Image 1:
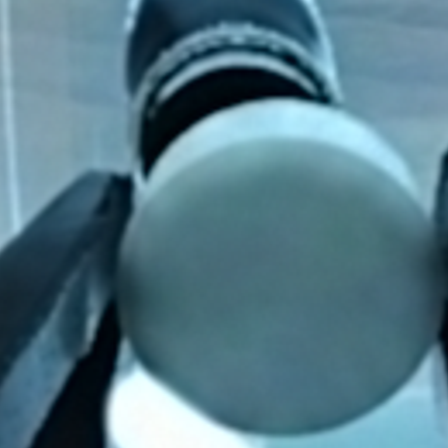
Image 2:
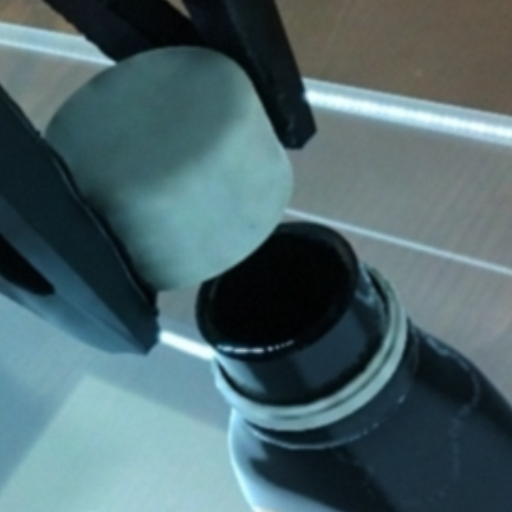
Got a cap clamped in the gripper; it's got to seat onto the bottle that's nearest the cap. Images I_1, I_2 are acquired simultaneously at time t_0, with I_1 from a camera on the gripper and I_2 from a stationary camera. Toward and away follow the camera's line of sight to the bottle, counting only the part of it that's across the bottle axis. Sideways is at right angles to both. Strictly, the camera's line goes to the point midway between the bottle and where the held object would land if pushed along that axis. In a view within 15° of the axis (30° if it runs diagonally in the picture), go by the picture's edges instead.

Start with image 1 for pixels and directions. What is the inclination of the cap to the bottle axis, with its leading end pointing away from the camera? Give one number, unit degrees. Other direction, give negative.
+2
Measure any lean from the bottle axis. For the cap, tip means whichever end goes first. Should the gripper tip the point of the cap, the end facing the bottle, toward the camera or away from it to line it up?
Toward the camera
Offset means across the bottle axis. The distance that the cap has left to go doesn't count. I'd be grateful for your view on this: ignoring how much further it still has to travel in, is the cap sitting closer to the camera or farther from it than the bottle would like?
farther
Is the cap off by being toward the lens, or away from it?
Away from the lens, 4 mm.
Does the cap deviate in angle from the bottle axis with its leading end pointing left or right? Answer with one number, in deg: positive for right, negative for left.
+4
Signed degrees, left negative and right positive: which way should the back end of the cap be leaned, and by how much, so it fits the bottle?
+4°
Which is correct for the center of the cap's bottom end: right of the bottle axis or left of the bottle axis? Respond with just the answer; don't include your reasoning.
Right
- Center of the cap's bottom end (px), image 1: (281, 243)
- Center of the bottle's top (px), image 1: (241, 163)
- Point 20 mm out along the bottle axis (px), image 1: (248, 214)
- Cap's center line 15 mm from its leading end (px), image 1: (281, 298)
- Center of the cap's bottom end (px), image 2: (184, 206)
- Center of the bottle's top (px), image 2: (273, 286)
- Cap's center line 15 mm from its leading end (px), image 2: (141, 124)
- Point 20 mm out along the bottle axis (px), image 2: (217, 196)
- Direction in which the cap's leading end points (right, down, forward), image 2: [0.39, 0.67, 0.63]
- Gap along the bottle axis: 21 mm
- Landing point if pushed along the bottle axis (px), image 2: (244, 298)
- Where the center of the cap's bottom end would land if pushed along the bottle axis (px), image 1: (268, 186)
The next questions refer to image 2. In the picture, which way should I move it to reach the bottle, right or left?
right
